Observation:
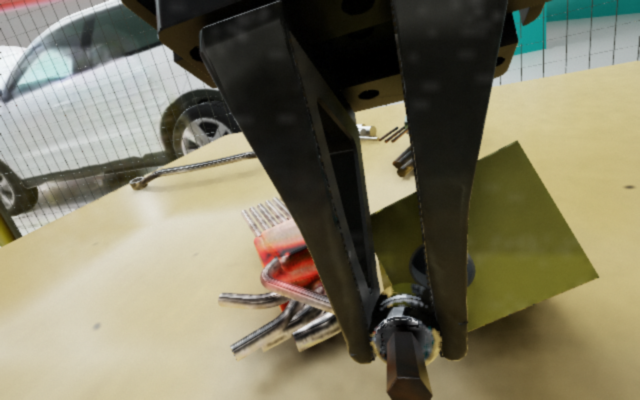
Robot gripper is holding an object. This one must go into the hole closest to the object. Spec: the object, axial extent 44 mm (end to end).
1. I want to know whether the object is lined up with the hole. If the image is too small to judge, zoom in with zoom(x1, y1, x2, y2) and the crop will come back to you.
zoom(250, 120, 530, 400)
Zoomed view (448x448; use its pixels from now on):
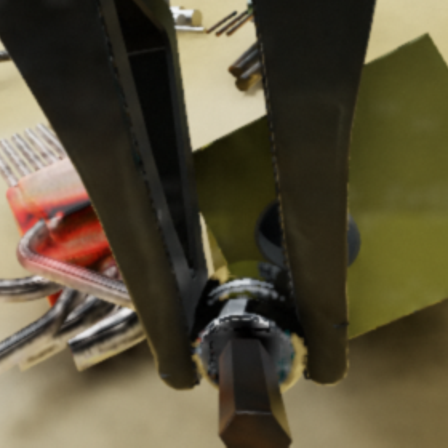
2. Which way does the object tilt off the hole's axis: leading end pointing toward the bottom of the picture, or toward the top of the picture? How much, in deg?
1° up
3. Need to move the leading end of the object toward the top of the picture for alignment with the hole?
Yes
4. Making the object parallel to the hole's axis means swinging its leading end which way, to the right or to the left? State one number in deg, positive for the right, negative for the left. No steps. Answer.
-1
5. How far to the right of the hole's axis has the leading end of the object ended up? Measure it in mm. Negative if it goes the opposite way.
-10
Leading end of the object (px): (253, 304)
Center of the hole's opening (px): (306, 236)
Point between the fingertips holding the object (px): (255, 372)
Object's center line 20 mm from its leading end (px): (252, 347)
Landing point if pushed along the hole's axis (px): (252, 280)
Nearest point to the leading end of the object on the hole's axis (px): (317, 252)
